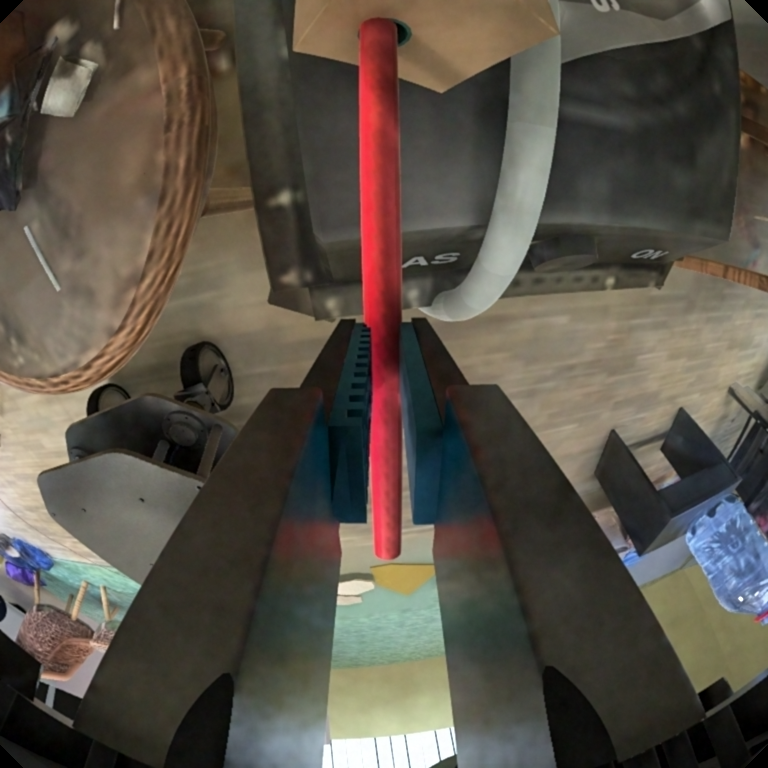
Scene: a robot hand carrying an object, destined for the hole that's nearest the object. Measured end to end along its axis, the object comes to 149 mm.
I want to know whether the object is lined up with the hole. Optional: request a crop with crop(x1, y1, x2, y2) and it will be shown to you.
crop(300, 0, 460, 160)
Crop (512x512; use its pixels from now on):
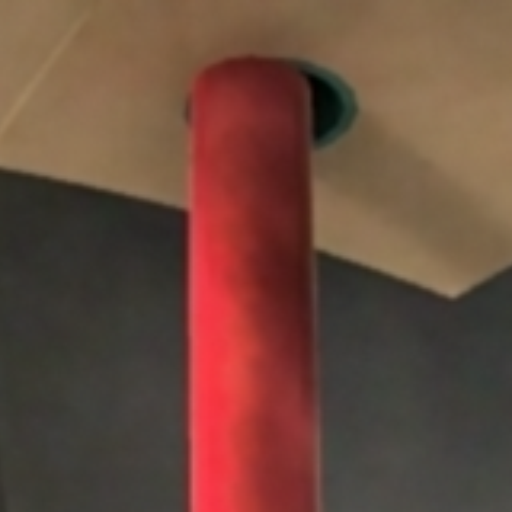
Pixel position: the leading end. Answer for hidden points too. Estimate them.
(250,90)
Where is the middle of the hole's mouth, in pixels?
(270,110)
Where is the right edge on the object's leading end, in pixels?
(310,88)
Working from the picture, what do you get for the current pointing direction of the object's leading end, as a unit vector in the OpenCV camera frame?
[-0.02, -0.97, -0.24]
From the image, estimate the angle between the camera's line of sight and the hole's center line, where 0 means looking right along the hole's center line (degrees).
47.6
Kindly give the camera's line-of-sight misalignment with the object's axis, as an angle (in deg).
47.7
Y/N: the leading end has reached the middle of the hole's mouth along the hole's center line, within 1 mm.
yes
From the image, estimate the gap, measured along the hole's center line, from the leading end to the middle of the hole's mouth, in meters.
0.0005
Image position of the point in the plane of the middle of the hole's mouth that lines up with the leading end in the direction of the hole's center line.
(250,86)
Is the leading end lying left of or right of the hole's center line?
left
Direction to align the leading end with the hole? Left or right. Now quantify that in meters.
0.0016 m right
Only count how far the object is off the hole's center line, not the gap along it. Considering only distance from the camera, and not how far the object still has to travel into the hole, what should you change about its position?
Move it farther from the camera
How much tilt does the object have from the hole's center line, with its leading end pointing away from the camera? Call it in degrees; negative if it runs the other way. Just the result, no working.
-1.1
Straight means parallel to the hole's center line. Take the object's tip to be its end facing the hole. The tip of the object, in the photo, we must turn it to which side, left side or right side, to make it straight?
left
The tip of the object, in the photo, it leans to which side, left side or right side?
right
